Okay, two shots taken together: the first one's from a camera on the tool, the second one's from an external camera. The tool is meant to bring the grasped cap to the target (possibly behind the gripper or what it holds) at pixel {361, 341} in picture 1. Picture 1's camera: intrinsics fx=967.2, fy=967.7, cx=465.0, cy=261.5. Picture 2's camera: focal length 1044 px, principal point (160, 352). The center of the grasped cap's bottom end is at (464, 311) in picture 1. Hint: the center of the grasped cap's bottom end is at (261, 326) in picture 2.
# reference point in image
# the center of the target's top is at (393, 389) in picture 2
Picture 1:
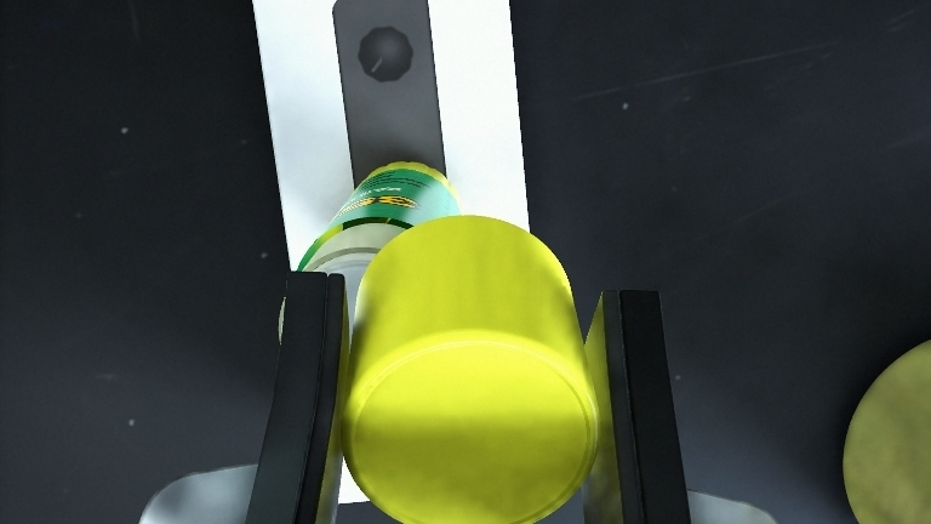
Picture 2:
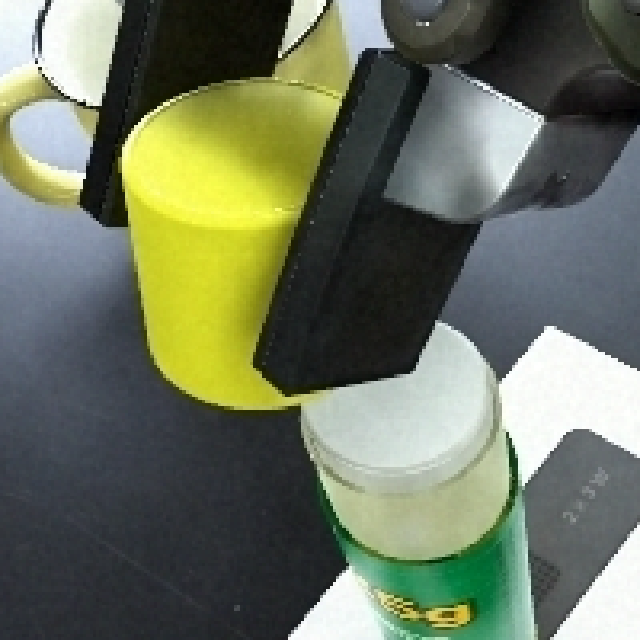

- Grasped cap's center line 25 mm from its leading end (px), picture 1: (470, 422)
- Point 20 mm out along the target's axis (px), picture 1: (345, 385)
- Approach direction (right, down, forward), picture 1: [0.00, -0.21, 0.98]
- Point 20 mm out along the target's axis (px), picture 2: (369, 303)
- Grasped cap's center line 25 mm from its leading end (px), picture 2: (250, 171)
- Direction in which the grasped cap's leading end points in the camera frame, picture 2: [0.12, 0.71, 0.69]
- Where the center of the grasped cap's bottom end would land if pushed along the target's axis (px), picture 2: (276, 362)
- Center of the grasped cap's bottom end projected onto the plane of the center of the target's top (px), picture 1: (464, 296)
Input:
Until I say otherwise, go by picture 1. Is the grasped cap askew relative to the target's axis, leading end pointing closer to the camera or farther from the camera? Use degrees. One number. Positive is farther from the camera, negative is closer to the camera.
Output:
-15
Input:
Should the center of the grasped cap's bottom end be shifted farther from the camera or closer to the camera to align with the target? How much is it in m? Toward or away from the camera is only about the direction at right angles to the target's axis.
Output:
Farther, 0.0101 m
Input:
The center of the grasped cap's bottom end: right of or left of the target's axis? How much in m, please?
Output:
Right, 0.0138 m
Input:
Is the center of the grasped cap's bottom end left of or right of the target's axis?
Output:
Right
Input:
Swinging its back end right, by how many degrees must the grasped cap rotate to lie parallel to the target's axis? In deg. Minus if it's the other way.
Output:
-5
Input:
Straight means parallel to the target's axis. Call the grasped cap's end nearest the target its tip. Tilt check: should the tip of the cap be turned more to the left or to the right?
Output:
right
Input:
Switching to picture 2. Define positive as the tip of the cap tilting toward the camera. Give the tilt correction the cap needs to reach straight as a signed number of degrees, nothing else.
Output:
-9
